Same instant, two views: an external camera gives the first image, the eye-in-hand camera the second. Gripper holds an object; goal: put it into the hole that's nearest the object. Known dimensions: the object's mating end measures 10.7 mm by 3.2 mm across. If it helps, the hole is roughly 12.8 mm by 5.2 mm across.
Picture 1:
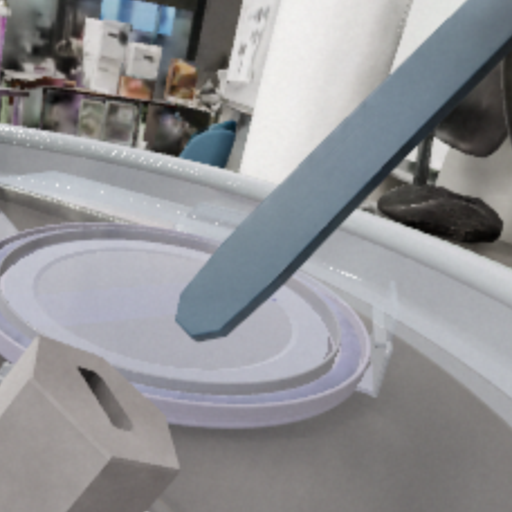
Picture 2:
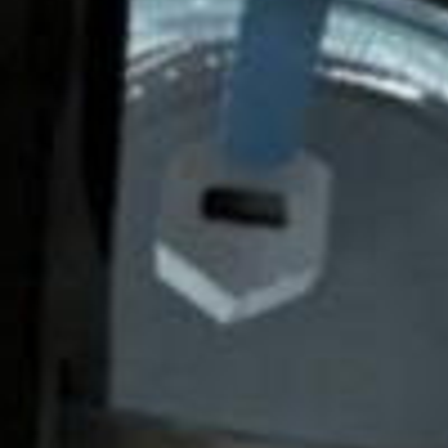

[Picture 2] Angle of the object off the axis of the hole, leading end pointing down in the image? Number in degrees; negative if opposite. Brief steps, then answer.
Leading end at [256, 161]
30 mm back along its center line: [270, 70]
If it were straight, that would be at [270, 109]
The difference has a component of 39.4 px up in the image
At about 7.94 px/mm, that's 39.4 / 7.94 = 5.0 mm
Its back end leans asin(5.0 / 30) = 10° that way, so its leading end points down in the image
=> +10
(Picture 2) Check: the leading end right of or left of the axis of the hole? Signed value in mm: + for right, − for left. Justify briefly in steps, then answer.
Leading end at [256, 161], hole at [245, 206]
Gap along the axis ≈ 14.2 mm
Pushed straight in, it lands at [251, 182]
Its miss has a component of 5.4 px right
Scale that way ≈ 6.87 px/mm
Offset = 5.4 / 6.87 = 0.8 mm
=> +0.8
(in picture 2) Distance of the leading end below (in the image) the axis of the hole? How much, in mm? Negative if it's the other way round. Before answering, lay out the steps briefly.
Leading end at [256, 161], hole at [245, 206]
Gap along the axis ≈ 14.2 mm
Pushed straight in, it lands at [251, 182]
Its miss has a component of 24.5 px up in the image
Scale that way ≈ 6.64 px/mm
Offset = 24.5 / 6.64 = 3.7 mm
=> -3.7
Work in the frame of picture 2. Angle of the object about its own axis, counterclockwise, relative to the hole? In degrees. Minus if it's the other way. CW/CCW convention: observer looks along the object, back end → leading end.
+3
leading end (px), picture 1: [185, 332]
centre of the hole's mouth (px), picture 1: [106, 398]
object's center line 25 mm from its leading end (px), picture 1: [314, 202]
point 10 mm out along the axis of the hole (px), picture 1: [149, 345]
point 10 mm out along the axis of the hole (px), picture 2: [248, 193]
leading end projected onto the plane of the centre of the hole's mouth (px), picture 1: [125, 405]
